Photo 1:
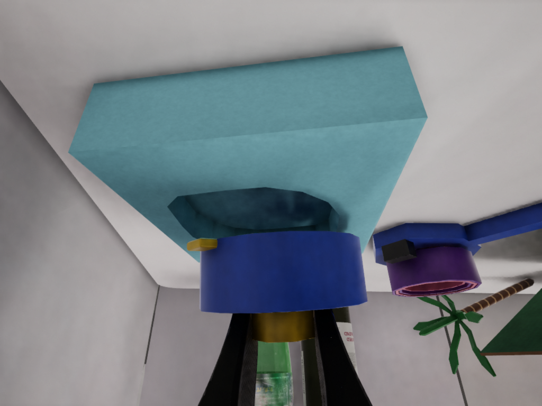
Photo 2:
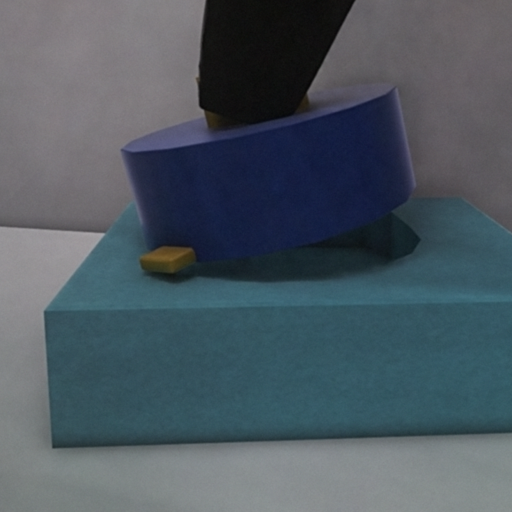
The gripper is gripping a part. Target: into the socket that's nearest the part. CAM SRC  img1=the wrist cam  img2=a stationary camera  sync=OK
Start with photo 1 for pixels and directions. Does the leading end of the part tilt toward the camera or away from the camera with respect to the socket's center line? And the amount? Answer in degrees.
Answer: Toward, 13°
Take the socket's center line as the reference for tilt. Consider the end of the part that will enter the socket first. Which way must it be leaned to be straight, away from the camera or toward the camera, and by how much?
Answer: Away from the camera, 13°
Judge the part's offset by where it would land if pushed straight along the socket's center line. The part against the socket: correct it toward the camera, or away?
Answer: toward the camera
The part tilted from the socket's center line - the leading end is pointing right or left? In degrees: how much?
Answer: Left, 2°
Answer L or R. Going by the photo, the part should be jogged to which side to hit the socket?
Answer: L
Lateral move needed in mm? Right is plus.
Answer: -8 mm
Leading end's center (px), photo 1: (279, 244)
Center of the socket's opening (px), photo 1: (261, 227)
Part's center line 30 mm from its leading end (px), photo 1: (283, 312)
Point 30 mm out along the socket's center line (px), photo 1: (261, 291)
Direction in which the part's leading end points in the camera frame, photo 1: [-0.05, -0.96, 0.26]
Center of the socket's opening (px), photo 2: (287, 234)
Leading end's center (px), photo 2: (281, 211)
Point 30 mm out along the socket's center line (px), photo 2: (288, 127)
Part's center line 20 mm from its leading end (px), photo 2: (264, 138)
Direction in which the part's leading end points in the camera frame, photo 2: [0.22, 0.96, 0.20]
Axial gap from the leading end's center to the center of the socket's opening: 0.8 cm
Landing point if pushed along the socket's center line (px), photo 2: (281, 242)
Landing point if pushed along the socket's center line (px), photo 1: (278, 227)
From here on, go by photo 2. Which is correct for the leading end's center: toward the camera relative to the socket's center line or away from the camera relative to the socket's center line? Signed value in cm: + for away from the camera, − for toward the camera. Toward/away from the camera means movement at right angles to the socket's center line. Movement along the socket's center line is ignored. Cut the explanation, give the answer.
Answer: -0.8
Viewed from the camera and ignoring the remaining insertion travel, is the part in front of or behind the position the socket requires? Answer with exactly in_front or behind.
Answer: in_front
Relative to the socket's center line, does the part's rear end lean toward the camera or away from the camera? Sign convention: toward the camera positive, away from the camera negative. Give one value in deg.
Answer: 1
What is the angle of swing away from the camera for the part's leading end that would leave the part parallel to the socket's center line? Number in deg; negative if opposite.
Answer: -1
